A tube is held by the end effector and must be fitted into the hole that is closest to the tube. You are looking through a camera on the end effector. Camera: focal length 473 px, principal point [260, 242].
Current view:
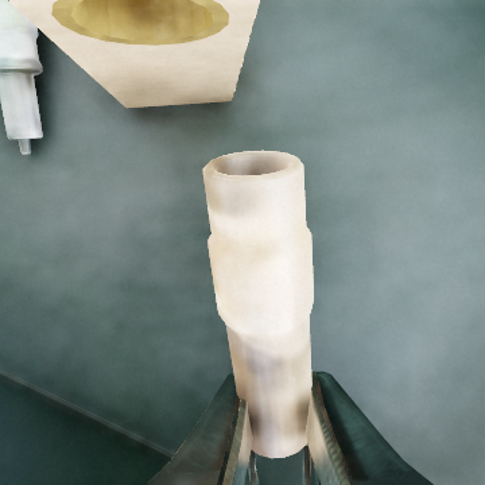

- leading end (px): [252, 159]
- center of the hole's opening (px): [146, 20]
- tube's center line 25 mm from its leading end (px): [264, 303]
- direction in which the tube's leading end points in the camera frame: [-0.08, -0.89, -0.45]
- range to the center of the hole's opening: 7.5 cm
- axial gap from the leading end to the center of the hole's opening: 0.020 m
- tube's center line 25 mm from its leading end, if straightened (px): [266, 326]
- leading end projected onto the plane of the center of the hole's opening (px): [240, 11]
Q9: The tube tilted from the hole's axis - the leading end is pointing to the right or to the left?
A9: left
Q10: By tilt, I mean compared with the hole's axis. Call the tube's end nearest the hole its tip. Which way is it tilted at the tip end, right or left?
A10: left
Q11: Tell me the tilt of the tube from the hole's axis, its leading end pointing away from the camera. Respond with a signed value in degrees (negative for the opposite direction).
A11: -19
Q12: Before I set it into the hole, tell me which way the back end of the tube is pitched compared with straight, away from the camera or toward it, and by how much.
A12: Away from the camera by 19°
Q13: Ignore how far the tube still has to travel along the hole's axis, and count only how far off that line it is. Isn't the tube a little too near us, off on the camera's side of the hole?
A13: Yes
